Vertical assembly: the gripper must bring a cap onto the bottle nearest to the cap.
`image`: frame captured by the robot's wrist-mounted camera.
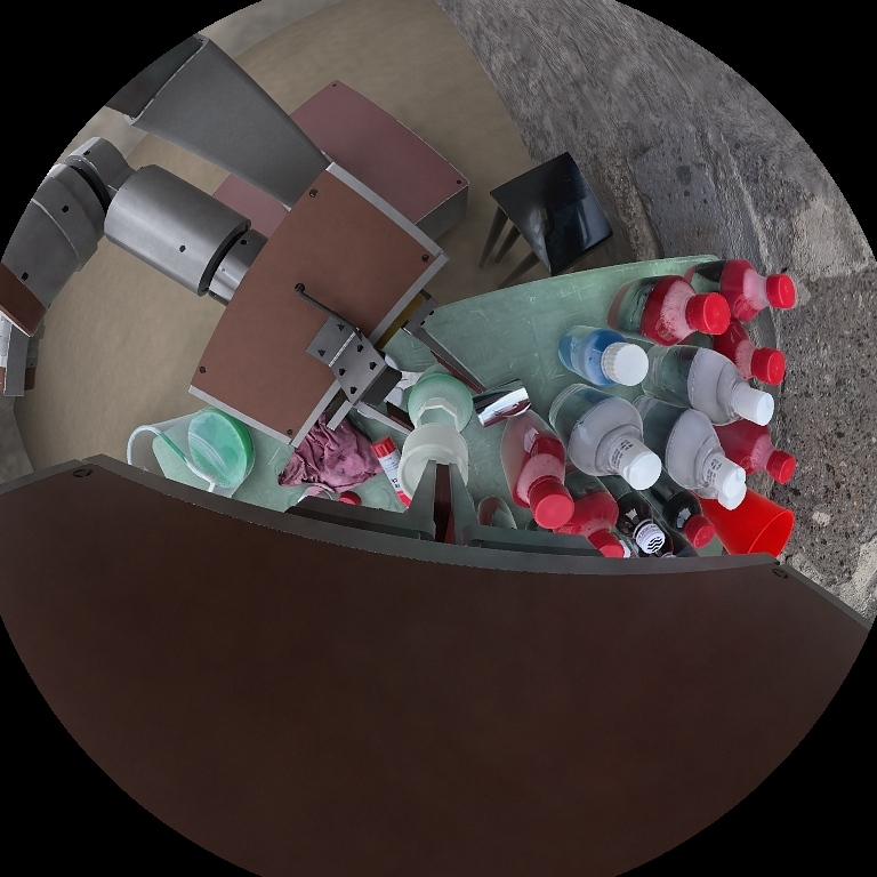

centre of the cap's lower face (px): (435, 452)
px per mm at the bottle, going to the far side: 1.7

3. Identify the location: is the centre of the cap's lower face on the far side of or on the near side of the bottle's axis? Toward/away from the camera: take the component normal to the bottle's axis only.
far side

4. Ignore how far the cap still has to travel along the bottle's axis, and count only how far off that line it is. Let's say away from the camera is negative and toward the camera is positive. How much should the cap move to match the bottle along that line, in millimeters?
+3.9 mm
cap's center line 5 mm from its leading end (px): (435, 456)
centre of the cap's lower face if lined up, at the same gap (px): (432, 444)
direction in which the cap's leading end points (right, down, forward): [0.04, -0.35, 0.94]

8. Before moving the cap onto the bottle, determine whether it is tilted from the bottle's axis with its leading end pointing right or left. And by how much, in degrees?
left, 1°
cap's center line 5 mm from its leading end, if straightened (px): (434, 456)
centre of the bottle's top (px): (436, 426)
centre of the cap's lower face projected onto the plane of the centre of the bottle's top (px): (438, 433)
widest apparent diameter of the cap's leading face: 65 px
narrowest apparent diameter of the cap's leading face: 59 px
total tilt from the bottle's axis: 1°
